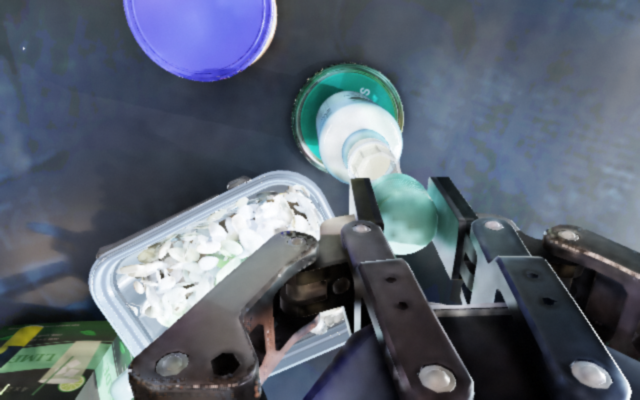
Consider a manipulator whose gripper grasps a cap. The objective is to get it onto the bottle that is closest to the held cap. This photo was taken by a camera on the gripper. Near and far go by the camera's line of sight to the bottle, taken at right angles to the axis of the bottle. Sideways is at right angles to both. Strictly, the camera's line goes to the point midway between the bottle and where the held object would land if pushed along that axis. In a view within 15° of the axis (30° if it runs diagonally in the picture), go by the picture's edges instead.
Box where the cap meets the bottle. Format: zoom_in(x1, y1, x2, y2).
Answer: zoom_in(330, 120, 470, 260)
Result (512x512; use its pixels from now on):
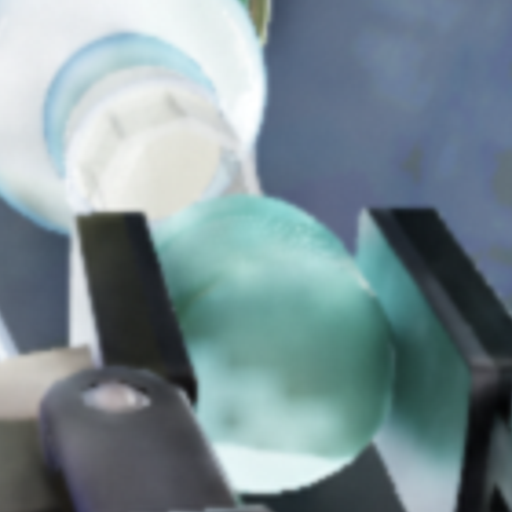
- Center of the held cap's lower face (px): (234, 304)
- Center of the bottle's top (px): (178, 202)
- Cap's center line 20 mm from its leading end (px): (270, 377)
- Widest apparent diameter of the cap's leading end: 233 px
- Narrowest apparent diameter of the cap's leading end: 211 px
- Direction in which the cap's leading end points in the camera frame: [-0.02, -0.35, 0.94]
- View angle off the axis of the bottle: 18°
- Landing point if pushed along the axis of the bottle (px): (203, 250)
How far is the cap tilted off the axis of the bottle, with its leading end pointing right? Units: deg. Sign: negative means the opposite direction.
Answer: 2
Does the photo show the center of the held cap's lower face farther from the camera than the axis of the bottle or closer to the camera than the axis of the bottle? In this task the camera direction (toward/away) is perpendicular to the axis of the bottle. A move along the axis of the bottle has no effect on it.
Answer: Farther
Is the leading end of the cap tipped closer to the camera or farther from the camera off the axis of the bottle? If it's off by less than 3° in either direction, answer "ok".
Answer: ok
